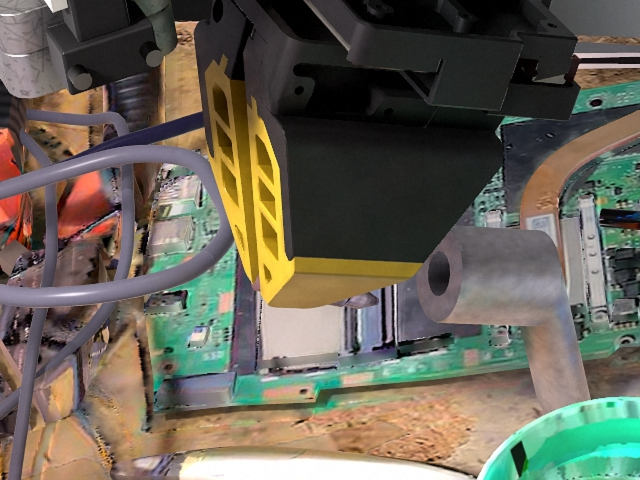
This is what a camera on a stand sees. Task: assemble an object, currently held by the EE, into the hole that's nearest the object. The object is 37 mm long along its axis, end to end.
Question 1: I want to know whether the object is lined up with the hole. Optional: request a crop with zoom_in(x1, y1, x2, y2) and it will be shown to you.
zoom_in(310, 230, 460, 380)
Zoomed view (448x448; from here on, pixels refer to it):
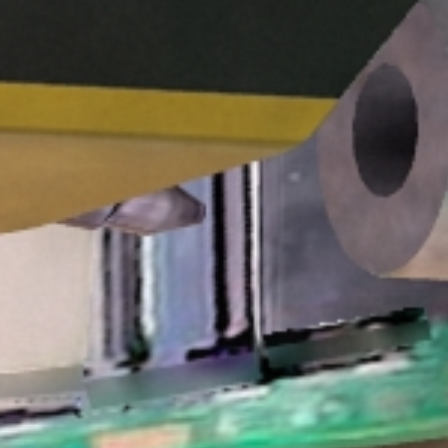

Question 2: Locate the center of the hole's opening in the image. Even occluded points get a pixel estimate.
(385, 130)

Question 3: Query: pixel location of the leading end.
(199, 213)

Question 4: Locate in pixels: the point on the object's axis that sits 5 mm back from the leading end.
(152, 203)

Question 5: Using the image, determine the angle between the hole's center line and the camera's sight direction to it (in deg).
62

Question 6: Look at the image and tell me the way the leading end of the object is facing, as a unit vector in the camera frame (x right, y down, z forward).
[0.83, 0.17, 0.53]

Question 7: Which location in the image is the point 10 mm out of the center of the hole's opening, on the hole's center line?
(284, 125)

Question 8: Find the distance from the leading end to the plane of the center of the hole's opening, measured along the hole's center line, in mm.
15.4

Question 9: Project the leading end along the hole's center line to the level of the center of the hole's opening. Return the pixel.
(355, 219)

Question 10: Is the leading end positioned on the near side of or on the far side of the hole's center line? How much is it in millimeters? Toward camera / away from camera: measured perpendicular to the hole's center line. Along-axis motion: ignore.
4.8 mm to the far side

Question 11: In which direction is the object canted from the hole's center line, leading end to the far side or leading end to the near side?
far side

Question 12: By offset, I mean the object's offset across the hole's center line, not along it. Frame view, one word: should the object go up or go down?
up
